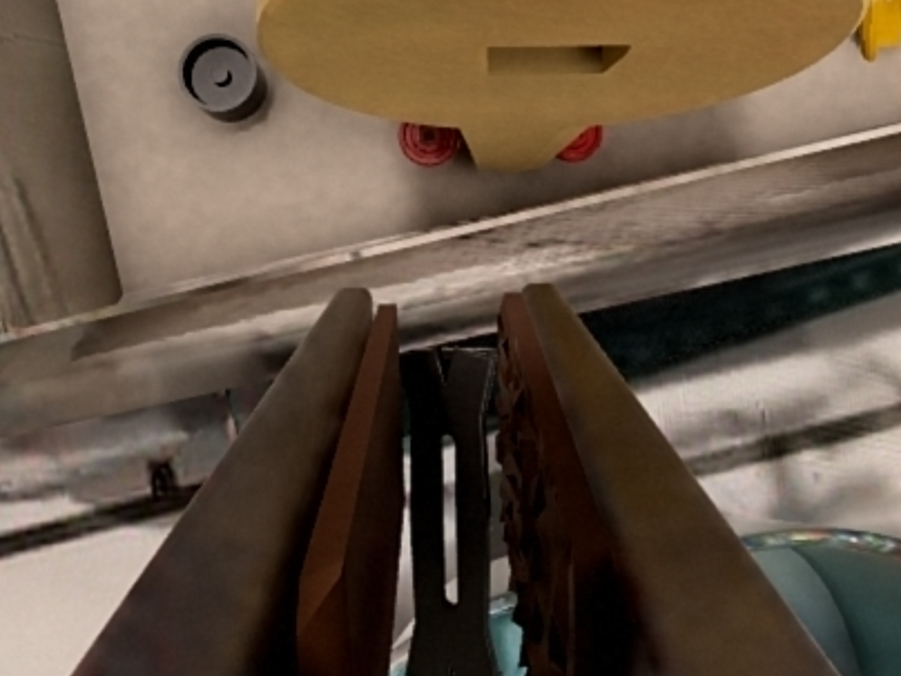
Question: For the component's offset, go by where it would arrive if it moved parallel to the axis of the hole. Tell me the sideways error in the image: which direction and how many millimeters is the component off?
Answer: Left, 12.6 mm
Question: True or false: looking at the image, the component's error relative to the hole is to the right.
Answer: False
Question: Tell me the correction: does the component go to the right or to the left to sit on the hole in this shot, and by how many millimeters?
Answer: To the right, 12.6 millimeters
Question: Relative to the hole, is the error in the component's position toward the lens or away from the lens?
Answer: Toward the lens
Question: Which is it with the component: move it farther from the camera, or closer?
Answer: Move it farther from the camera, 3.1 mm.
